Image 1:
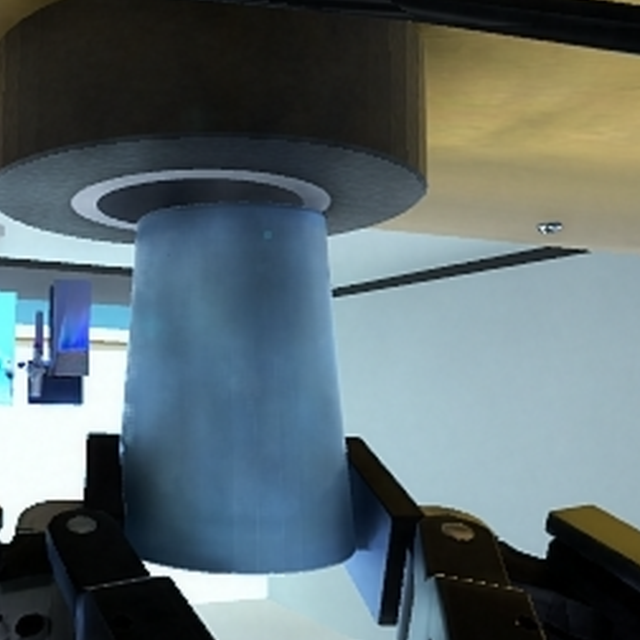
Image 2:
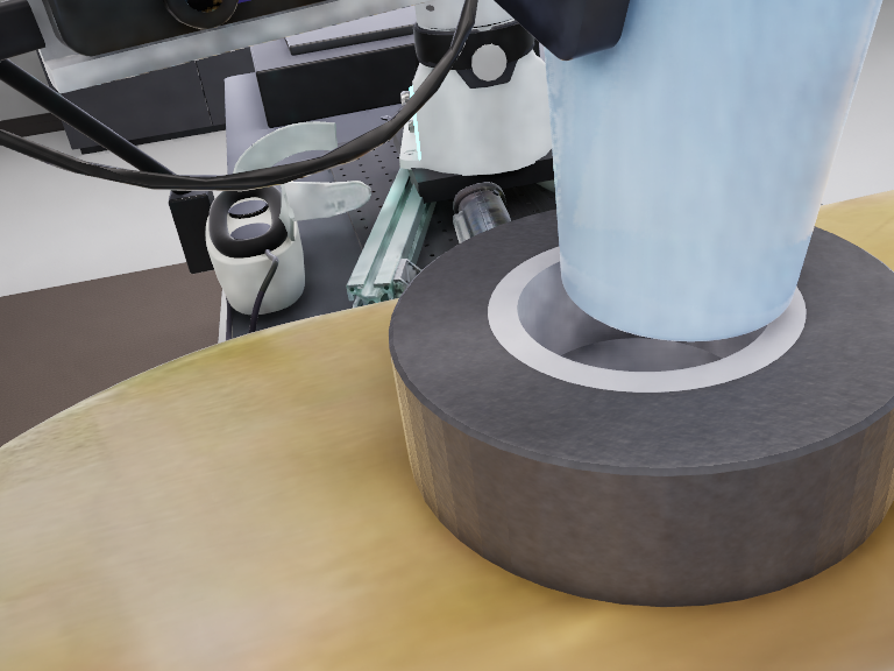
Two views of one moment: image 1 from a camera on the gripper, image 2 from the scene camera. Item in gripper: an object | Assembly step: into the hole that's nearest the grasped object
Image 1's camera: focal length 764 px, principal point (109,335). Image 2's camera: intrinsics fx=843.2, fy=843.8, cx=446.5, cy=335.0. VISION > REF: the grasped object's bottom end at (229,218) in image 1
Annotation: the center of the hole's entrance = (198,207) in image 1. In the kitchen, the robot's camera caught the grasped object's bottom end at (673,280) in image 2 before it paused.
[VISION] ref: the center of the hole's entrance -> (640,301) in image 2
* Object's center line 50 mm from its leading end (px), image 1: (230,462)
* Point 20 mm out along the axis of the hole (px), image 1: (197,304)
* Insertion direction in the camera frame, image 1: [0.02, -1.00, 0.08]
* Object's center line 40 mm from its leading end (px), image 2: (699,40)
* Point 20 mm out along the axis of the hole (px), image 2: (641,190)
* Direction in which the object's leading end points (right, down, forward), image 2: [0.06, 0.82, 0.56]
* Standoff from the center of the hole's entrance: 0.19 cm
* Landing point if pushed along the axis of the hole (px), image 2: (673,290)
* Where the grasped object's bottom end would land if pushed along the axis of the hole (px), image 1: (229,209)
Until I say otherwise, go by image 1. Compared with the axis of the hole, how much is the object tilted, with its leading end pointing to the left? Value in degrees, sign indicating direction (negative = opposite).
1
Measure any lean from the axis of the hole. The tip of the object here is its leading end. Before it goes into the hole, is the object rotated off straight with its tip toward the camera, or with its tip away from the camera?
It's rotated with its tip toward the camera.
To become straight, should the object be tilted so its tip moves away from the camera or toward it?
It should be tilted so its tip moves away from the camera.
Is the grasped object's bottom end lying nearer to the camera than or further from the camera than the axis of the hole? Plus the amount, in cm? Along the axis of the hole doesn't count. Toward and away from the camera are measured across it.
Further, 0.20 cm
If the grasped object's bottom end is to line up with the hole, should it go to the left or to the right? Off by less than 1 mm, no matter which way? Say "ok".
Left
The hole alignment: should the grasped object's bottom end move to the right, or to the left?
Left
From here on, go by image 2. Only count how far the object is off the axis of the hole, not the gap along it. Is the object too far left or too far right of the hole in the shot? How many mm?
Right, 5.5 mm
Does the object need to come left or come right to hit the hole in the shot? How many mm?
Left, 5.5 mm
